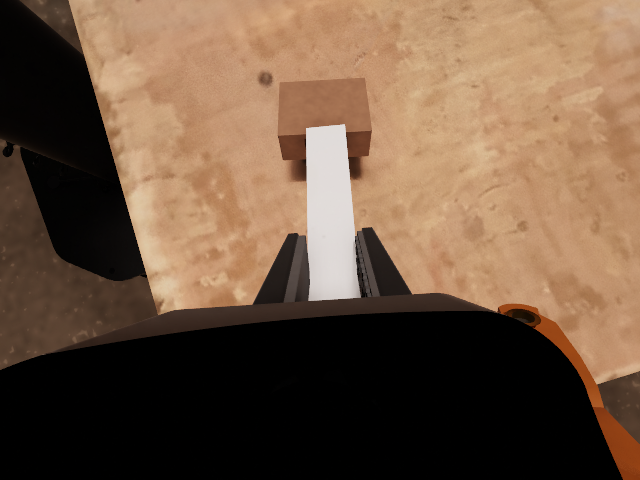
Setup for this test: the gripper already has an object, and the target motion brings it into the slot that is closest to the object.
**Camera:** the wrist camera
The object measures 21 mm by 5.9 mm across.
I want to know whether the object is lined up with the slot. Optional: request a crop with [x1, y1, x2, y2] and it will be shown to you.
[230, 30, 460, 260]
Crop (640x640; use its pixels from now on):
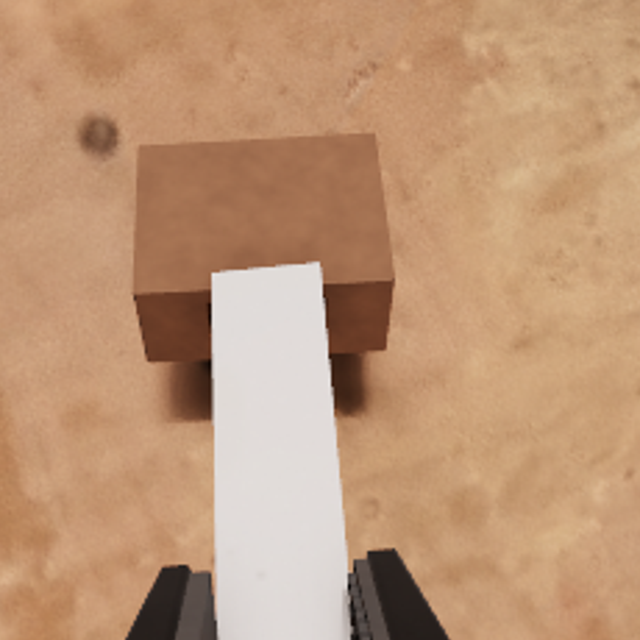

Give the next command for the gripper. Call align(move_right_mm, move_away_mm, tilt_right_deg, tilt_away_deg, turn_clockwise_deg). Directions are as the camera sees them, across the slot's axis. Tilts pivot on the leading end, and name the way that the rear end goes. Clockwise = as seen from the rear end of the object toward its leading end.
align(-0.3, 15.0, 0, 1, 3)

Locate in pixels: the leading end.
[266, 279]

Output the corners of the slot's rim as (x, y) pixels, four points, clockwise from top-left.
[206, 302], [327, 296], [325, 330], [210, 336]

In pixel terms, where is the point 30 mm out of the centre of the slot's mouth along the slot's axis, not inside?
[272, 431]

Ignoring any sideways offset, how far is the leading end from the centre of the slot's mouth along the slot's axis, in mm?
4.5 mm

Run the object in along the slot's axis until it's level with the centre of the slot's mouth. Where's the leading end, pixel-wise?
[266, 262]
